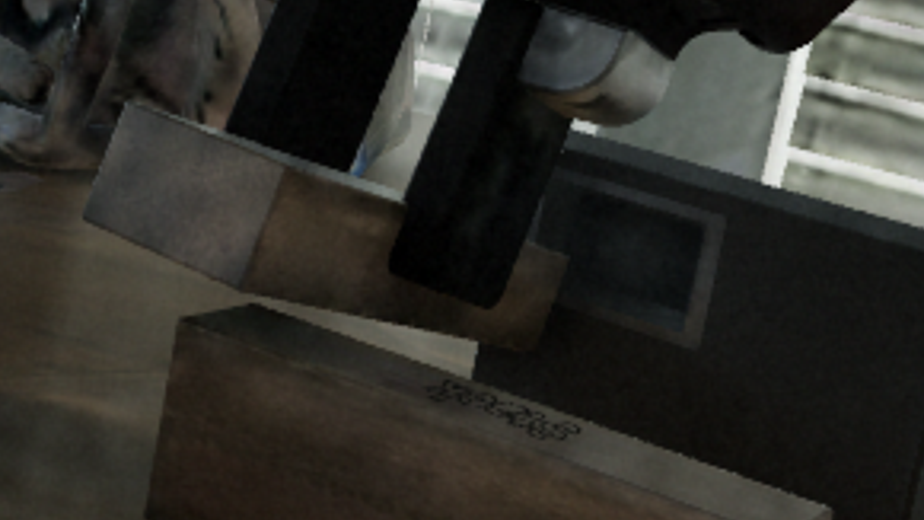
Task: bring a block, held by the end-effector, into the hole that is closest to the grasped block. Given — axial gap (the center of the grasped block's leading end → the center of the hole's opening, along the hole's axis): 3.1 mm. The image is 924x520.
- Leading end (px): (483, 276)
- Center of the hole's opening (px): (614, 253)
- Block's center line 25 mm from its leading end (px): (400, 253)
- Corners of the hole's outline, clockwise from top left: (548, 176), (706, 223), (683, 333), (527, 281)
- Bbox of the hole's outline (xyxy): [527, 176, 706, 333]
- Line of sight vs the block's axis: 27.7 degrees
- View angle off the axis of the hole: 28.0 degrees
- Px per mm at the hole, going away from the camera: 6.2
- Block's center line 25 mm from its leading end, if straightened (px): (386, 295)
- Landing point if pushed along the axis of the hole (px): (494, 274)
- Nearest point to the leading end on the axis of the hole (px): (604, 255)
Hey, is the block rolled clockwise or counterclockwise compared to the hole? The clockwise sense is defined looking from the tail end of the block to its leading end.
Clockwise
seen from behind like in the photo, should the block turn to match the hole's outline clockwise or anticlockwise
anticlockwise
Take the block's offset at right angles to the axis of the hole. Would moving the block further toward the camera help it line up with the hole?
Yes
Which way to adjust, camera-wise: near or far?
Near.
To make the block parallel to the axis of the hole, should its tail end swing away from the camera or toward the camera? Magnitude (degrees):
6.9 degrees away
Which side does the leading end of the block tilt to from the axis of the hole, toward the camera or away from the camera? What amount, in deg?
6.9 degrees away
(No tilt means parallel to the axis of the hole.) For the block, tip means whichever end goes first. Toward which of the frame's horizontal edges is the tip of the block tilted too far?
Toward the bottom edge
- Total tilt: 13.8 degrees
